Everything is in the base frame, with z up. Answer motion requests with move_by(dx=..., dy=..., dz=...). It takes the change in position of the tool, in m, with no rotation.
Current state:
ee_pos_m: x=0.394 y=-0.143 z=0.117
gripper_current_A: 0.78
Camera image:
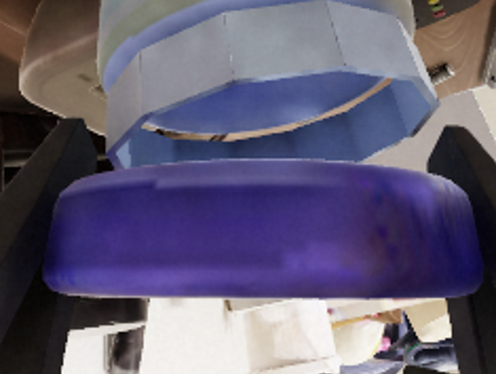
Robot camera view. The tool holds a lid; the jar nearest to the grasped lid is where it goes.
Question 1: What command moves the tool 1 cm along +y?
move_by(dx=0.000, dy=0.010, dz=0.000)
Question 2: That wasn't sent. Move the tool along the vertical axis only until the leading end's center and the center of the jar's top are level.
move_by(dx=0.000, dy=0.000, dz=-0.006)
